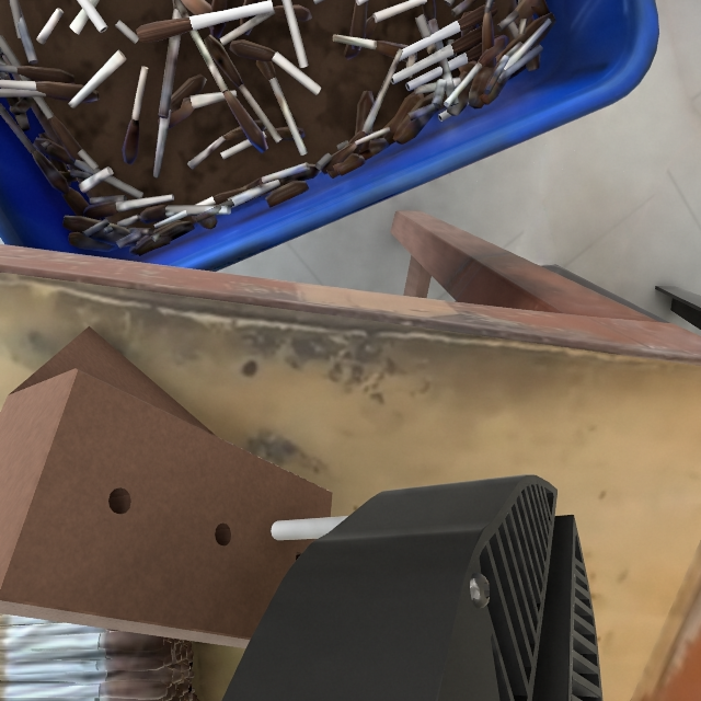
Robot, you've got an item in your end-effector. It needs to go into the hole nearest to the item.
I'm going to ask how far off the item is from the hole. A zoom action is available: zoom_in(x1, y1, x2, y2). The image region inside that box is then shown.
zoom_in(180, 430, 370, 620)
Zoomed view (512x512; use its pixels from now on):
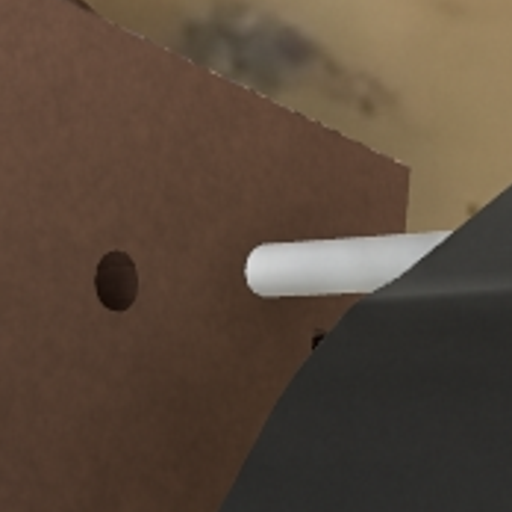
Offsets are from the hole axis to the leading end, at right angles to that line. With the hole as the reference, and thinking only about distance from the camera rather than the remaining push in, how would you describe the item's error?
Closer to the camera than the target
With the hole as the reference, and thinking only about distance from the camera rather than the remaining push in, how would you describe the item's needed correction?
Further from the camera
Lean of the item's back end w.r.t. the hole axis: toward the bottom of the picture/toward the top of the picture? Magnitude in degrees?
2° down
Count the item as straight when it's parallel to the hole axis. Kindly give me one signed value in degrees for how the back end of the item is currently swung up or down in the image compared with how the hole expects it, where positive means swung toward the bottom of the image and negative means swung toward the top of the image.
+2°
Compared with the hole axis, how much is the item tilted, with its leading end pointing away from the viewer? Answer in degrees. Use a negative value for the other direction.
2
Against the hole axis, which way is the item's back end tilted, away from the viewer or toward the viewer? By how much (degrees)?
2° toward
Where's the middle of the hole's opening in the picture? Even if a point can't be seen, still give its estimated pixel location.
x=117, y=281
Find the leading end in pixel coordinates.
x=261, y=270
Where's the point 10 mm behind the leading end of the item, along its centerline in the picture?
x=342, y=265
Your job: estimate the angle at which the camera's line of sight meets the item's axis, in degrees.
46
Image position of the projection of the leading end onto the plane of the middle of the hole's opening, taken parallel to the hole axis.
x=96, y=289
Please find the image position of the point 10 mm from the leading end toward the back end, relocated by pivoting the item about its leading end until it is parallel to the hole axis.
x=344, y=261
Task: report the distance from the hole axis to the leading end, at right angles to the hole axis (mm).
2.9
